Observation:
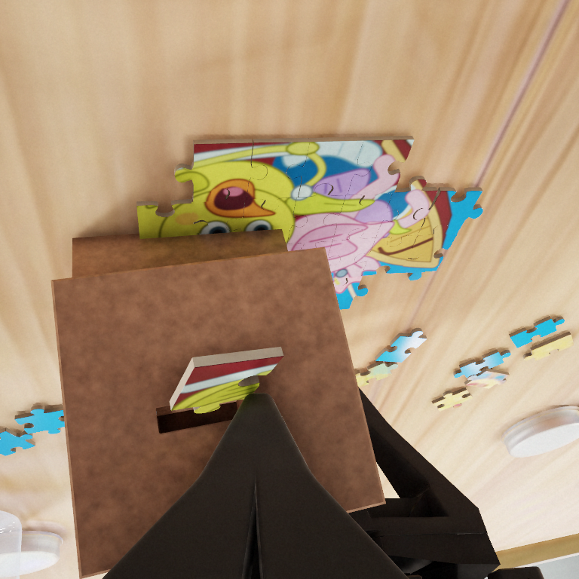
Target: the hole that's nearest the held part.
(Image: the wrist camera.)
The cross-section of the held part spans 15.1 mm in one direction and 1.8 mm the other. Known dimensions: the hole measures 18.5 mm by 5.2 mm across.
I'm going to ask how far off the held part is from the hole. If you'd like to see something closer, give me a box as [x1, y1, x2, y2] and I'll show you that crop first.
[110, 310, 290, 490]
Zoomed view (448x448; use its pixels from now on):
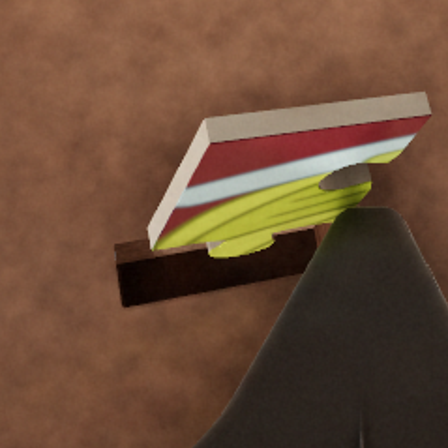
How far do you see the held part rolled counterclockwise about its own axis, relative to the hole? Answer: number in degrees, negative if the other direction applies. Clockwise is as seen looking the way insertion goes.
1
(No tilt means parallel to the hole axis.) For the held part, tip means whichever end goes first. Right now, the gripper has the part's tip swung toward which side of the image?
Left
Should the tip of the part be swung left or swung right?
It should be swung right.
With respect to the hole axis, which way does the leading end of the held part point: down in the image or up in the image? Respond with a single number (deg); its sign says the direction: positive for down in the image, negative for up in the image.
12
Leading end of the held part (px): (234, 245)
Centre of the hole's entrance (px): (231, 255)
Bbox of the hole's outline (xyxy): [113, 204, 345, 308]
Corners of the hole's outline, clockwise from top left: (113, 244), (334, 204), (345, 265), (122, 308)
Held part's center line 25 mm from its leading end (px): (321, 117)
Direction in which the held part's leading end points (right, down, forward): [-0.34, 0.49, 0.80]
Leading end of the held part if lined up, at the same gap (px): (236, 244)
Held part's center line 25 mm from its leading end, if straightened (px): (260, 196)
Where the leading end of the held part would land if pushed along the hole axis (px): (228, 256)
